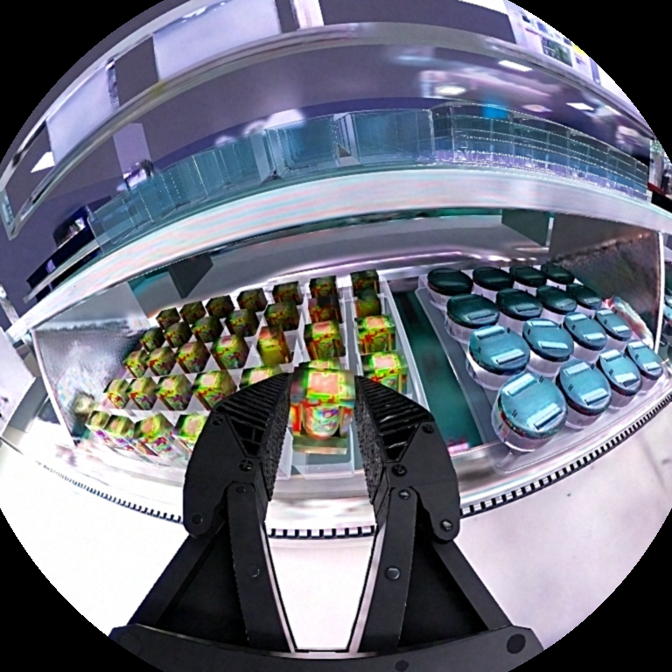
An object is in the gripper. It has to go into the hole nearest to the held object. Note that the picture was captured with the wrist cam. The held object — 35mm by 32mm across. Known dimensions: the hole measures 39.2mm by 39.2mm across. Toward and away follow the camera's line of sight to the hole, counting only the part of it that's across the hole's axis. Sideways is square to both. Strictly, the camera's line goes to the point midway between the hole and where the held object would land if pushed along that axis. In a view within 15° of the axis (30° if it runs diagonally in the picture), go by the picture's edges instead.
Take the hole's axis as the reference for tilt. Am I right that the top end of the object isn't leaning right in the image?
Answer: No
